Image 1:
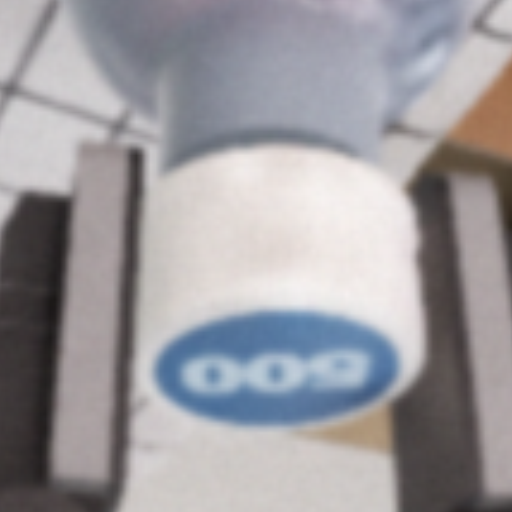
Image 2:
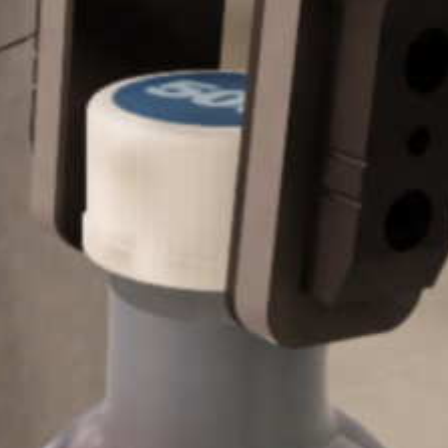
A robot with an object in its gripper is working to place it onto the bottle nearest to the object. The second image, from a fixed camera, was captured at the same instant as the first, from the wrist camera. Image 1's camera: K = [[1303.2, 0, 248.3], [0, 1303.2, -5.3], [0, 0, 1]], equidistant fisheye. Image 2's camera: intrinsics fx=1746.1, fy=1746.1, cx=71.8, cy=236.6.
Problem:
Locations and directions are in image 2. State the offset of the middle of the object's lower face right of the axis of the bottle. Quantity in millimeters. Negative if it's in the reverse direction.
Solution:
0.2

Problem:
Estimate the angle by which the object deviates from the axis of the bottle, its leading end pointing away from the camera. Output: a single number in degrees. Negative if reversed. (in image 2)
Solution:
-5

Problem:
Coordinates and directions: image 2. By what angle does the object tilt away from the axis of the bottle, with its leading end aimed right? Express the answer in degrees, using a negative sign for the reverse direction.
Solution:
-1

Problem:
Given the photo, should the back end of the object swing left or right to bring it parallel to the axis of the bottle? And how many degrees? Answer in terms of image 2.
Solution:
left, 1 deg

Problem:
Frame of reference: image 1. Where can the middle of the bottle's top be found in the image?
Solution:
[270, 204]

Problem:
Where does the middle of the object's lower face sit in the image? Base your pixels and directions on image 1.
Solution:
[270, 233]

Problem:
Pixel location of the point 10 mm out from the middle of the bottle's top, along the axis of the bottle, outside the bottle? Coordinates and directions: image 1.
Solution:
[269, 278]

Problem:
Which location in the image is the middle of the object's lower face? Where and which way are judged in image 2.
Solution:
[220, 245]

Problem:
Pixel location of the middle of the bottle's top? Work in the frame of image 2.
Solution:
[218, 276]

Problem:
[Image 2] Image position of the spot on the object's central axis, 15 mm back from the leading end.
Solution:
[223, 116]

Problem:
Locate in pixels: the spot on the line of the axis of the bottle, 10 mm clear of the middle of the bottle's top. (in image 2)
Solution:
[218, 194]

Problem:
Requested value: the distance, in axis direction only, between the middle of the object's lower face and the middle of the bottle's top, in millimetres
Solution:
3.7 mm

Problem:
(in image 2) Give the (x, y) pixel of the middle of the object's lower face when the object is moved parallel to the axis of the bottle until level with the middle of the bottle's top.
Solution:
[220, 274]

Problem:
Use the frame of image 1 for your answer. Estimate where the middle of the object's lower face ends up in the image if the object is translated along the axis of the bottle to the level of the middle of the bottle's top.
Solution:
[270, 207]
